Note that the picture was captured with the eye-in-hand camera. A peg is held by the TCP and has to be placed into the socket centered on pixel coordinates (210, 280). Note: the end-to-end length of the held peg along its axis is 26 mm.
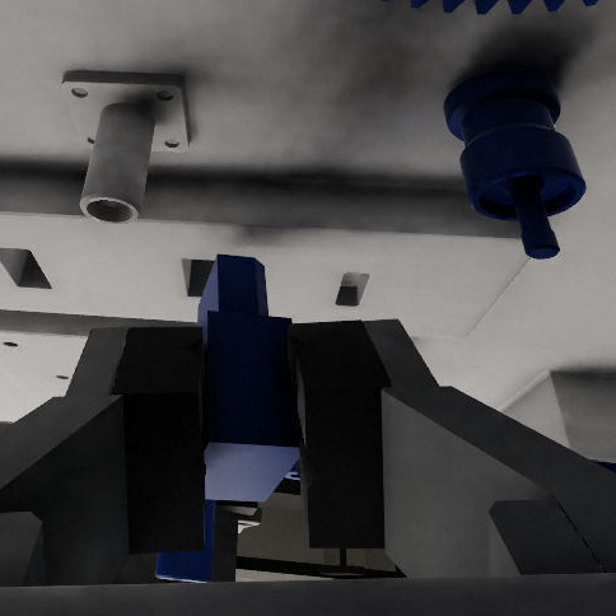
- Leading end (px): (231, 284)
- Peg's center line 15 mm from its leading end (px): (235, 381)

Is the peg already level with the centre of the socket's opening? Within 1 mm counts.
No
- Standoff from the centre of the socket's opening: 8 mm
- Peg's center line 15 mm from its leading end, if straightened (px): (225, 387)
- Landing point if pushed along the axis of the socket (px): (233, 239)

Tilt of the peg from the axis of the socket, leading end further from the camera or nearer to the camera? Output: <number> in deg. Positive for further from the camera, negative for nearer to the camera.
+9

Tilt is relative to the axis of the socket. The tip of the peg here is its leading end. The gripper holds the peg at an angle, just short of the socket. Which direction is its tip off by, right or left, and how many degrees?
Left, 5 degrees

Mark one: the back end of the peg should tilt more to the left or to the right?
left

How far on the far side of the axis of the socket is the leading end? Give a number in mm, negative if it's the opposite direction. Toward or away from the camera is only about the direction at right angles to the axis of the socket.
-19

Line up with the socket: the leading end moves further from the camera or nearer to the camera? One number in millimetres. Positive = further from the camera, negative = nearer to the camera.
+19
